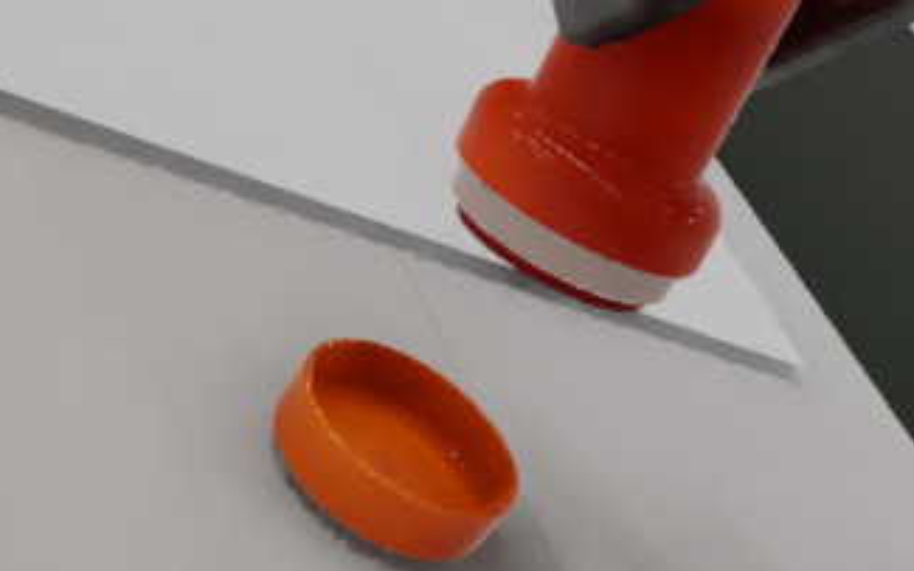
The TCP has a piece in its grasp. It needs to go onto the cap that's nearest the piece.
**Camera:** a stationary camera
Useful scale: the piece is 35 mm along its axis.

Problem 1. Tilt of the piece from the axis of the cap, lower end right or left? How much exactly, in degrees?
right, 9°

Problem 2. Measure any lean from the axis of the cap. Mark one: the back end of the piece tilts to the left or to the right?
left

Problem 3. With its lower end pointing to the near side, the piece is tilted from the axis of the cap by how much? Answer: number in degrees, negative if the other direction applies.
5
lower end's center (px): [551, 253]
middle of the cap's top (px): [415, 424]
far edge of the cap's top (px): [450, 379]
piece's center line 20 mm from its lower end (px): [652, 63]
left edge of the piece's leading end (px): [450, 196]
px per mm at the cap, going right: 10.0
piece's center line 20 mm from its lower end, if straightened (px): [678, 87]
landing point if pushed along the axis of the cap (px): [424, 419]
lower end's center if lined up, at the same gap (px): [543, 257]
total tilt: 11°
